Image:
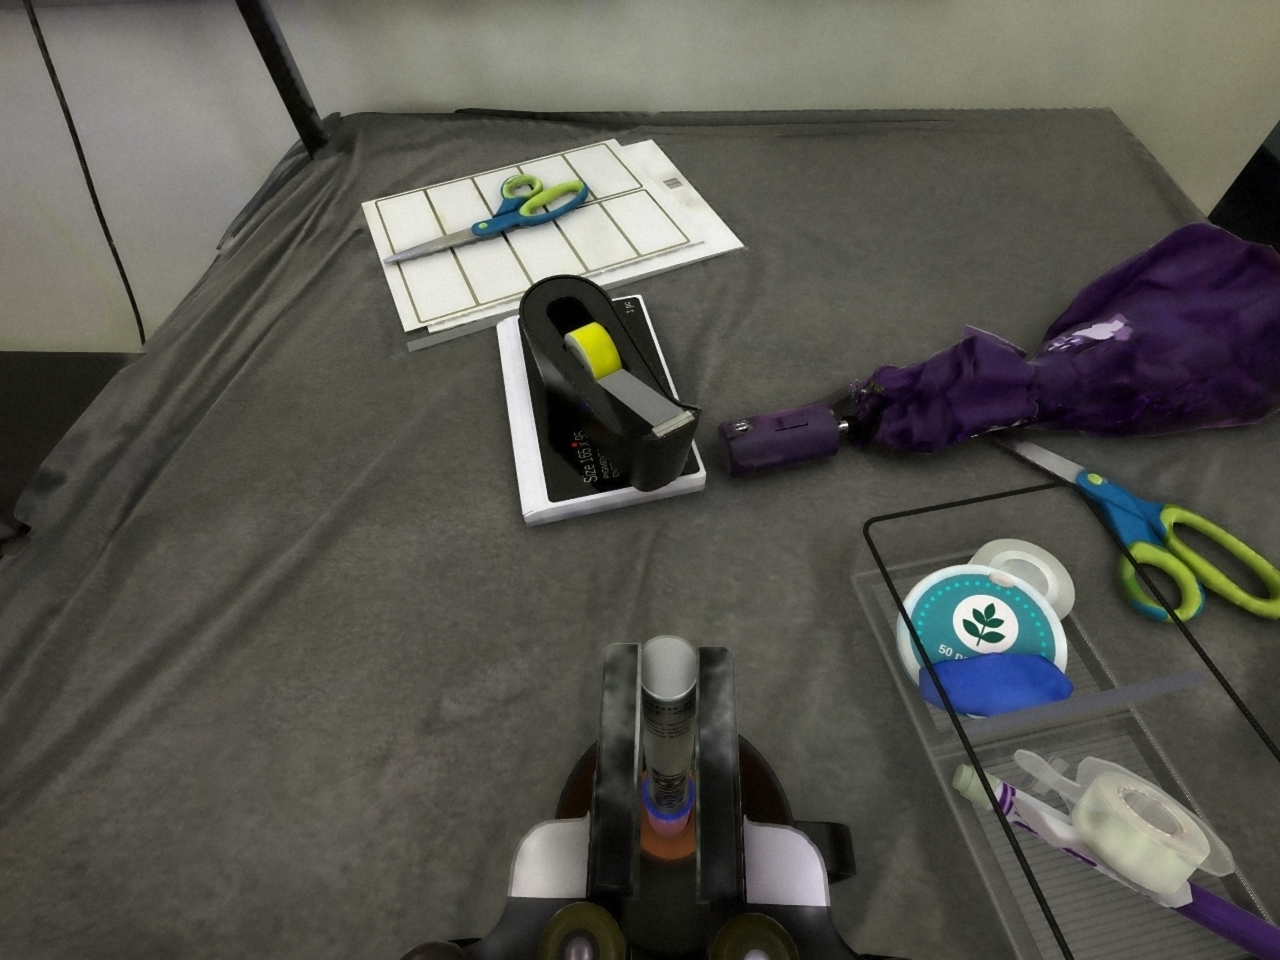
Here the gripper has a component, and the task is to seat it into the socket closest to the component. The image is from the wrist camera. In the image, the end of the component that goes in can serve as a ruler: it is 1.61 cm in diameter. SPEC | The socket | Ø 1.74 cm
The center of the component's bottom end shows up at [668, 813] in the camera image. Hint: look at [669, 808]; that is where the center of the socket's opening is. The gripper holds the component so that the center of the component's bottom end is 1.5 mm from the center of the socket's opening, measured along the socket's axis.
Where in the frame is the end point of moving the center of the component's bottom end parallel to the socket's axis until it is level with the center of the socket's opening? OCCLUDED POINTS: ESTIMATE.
[668, 814]
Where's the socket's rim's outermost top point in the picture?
[669, 784]
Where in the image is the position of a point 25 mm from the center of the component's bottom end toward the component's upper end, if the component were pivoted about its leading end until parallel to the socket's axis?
[668, 802]
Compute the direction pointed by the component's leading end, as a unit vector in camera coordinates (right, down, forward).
[0.04, 0.59, 0.81]
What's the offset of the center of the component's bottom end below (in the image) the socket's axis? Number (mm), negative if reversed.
2.0
